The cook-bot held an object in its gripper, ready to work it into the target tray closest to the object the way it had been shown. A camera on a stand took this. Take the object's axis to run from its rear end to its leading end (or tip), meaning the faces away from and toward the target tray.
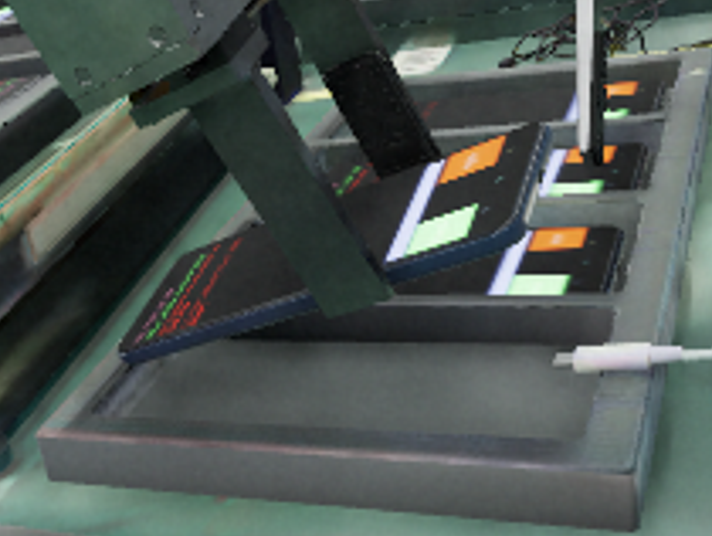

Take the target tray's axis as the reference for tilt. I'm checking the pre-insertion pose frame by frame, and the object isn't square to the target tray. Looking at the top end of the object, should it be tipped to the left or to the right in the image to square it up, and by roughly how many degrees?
To the right, about 20°

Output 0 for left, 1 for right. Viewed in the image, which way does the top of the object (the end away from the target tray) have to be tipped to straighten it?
1

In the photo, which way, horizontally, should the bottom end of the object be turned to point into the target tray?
Left
